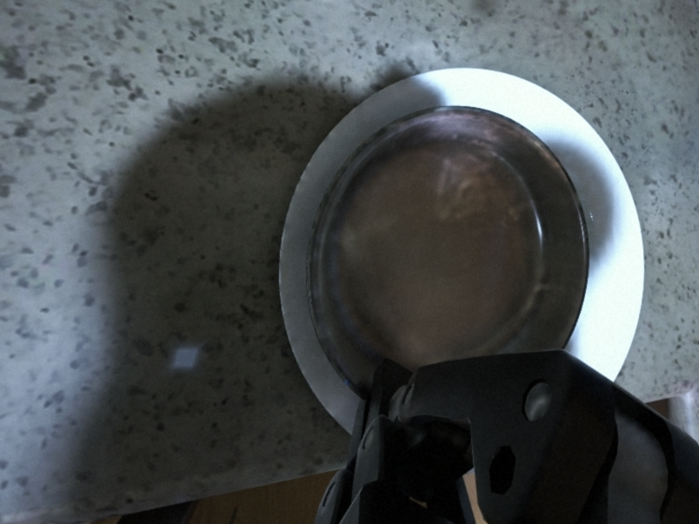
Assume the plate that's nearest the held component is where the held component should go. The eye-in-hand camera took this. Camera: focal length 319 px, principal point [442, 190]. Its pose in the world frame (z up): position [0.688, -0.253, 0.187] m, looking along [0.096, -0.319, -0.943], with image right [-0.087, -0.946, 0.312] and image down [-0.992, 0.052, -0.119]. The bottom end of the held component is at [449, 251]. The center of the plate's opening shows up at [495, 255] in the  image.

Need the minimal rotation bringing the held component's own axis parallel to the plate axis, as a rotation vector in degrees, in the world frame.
[-5, 4, 0]
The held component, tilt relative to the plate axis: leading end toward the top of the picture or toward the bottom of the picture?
up
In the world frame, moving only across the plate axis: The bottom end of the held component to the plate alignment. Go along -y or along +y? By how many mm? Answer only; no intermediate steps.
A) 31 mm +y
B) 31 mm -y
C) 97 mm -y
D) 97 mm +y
B
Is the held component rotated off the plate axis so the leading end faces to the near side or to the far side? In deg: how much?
near side, 6°
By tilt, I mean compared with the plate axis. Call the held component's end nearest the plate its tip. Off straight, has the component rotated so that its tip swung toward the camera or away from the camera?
Toward the camera
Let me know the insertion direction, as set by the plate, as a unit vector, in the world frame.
[0.00, 0.00, -1.00]
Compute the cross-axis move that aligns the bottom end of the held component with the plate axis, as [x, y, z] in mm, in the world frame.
[-6.6, -31.5, 0.0]
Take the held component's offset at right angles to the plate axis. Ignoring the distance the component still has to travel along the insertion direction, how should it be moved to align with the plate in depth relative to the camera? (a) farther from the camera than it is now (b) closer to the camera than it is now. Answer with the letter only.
a
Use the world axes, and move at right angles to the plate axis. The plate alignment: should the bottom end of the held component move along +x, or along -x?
-x
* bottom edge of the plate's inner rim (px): [467, 464]
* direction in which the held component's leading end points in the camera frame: [-0.40, 0.06, 0.92]
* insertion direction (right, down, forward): [-0.31, 0.12, 0.94]
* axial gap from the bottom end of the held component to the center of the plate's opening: 11 mm
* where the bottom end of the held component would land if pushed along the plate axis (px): [442, 250]
